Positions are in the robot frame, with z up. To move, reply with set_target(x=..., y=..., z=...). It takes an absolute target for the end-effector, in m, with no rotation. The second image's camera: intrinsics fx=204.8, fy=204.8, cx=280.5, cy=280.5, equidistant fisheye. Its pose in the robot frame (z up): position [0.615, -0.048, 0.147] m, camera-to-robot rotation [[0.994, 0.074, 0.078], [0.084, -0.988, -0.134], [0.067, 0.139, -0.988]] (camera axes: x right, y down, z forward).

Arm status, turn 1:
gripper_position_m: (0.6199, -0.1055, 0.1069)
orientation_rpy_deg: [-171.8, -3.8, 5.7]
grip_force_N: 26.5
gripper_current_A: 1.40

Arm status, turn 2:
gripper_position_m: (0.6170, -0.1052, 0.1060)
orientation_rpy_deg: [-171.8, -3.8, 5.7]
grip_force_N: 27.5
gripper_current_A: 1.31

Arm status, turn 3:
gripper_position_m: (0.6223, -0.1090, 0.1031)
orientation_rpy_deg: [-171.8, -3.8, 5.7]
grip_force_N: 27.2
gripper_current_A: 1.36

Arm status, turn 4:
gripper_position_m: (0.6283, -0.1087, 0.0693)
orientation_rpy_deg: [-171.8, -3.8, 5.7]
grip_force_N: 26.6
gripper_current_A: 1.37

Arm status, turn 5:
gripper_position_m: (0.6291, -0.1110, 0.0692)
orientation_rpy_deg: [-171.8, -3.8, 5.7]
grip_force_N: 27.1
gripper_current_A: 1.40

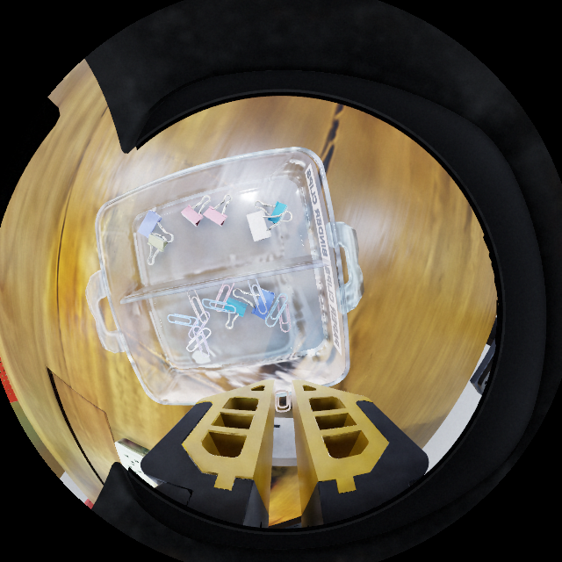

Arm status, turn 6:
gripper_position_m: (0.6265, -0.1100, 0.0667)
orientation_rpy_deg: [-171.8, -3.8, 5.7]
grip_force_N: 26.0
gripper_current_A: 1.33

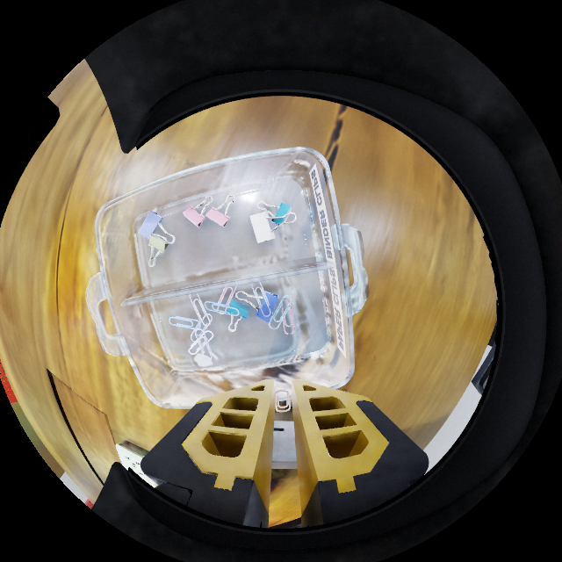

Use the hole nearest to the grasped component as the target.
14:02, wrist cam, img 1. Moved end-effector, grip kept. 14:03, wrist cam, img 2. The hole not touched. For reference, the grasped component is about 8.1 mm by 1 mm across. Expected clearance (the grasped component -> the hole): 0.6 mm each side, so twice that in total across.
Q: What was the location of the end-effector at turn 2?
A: (0.6170, -0.1052, 0.1060)
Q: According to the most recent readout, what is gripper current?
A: 1.33 A
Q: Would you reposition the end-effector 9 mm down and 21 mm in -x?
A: set_target(x=0.6055, y=-0.1100, z=0.0577)
